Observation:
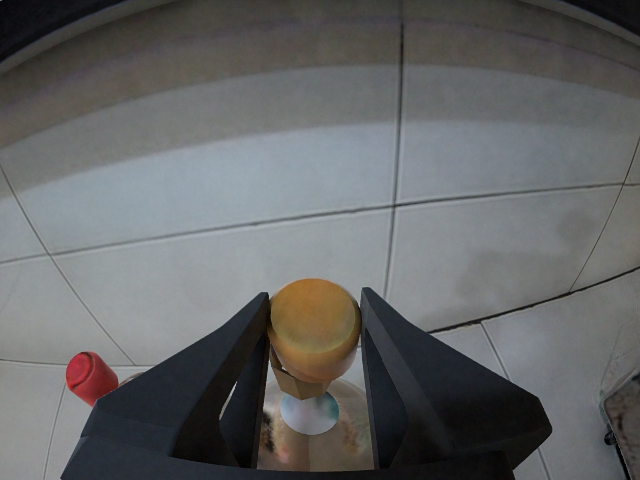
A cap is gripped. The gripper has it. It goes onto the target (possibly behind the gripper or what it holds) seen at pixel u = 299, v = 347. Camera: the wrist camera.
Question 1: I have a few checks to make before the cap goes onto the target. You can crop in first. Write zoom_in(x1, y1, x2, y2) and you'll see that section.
zoom_in(210, 220, 400, 410)
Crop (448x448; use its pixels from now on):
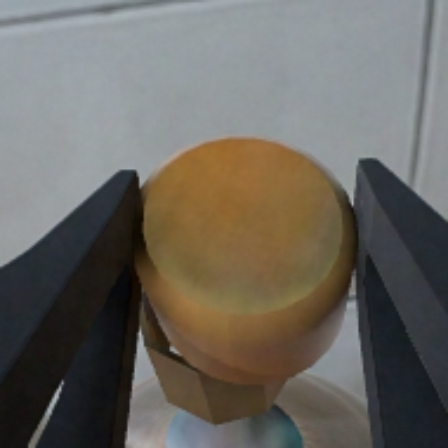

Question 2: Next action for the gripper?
Swing the cap's top 3.3 degrees left and 11.2 degrees to the far side, pivoting on its lower end. Move the cap 7.3 mm left and 2.0 mm to the far side. Then guide it straight on.

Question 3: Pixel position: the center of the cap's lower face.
(250, 293)

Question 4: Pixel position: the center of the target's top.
(209, 301)

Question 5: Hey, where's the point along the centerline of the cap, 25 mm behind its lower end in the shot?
(253, 232)

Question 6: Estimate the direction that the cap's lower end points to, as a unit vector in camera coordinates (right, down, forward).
[-0.03, 0.64, 0.77]

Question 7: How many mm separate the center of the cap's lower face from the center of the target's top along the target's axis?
3.4 mm

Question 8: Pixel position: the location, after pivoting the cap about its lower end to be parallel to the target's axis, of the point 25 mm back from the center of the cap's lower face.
(238, 207)

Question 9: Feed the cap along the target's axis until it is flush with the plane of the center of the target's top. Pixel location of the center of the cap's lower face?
(251, 303)
